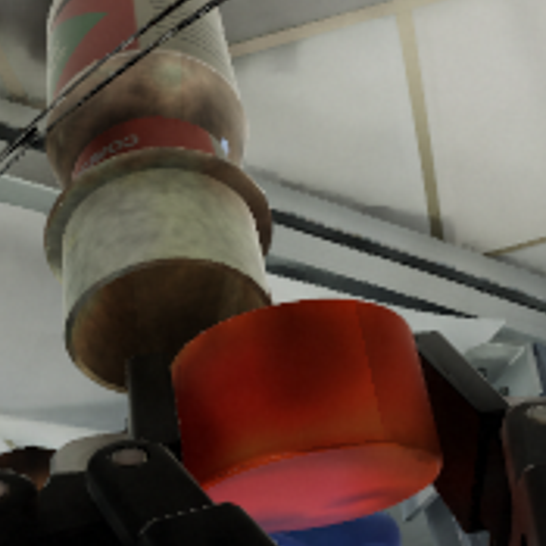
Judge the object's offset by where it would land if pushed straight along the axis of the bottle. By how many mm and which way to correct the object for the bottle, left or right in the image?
20.2 mm left
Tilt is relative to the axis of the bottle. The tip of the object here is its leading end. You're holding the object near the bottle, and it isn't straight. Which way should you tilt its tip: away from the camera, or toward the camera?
away
